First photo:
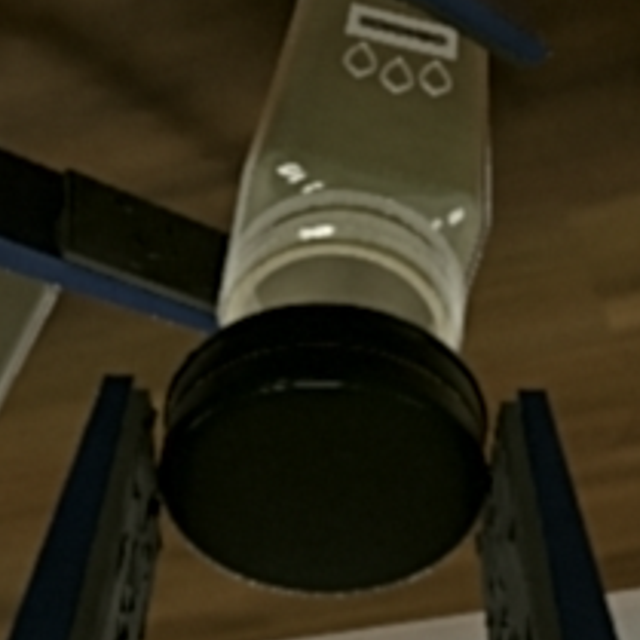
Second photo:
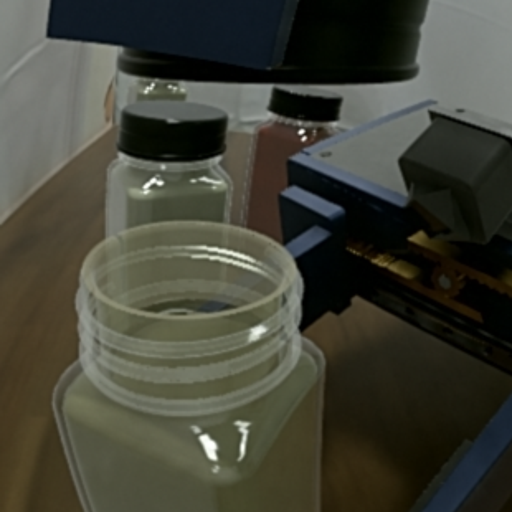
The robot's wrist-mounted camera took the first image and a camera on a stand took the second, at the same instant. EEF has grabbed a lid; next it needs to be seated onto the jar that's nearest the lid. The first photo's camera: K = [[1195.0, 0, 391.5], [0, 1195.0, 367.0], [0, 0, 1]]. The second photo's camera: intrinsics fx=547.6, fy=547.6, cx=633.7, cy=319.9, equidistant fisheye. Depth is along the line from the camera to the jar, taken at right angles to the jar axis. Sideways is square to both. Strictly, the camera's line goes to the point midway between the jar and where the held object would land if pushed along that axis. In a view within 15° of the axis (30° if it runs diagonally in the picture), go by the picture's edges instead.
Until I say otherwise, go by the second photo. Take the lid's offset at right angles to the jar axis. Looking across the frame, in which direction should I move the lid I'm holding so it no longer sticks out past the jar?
To the left.

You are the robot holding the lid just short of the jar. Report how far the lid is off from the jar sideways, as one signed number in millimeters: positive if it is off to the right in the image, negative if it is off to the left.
+7.9 mm

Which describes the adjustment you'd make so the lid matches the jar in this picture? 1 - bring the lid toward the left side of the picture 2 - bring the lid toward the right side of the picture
1

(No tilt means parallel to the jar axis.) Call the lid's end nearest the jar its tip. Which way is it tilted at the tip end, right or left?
right
